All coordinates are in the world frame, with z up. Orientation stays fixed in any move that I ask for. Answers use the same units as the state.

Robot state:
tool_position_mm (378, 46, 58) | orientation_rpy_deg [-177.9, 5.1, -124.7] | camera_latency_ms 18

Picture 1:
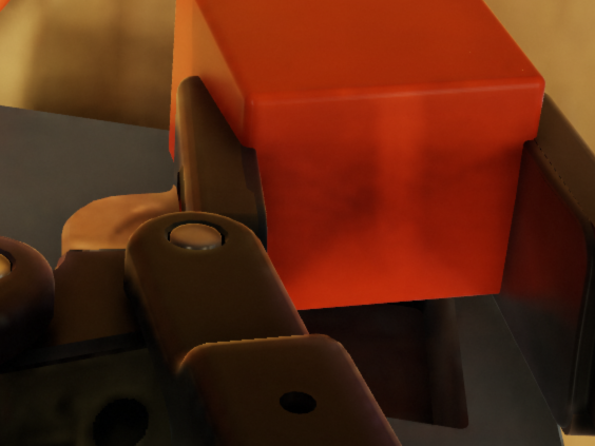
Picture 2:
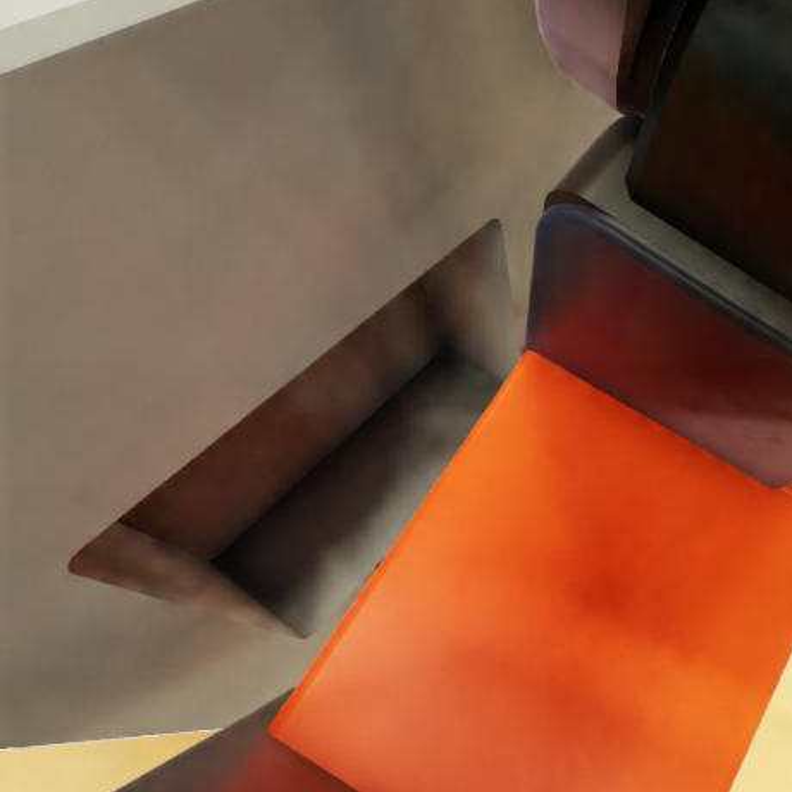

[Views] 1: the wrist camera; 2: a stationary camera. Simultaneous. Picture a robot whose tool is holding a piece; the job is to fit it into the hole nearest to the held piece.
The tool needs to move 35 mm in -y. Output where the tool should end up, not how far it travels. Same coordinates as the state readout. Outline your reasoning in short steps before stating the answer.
Now at (378, 46, 58)
Move by (0, -35, 0)
x: 378 + 0 = 378
y: 46 - 35 = 11
z: 58 + 0 = 58
Final answer: (378, 11, 58)
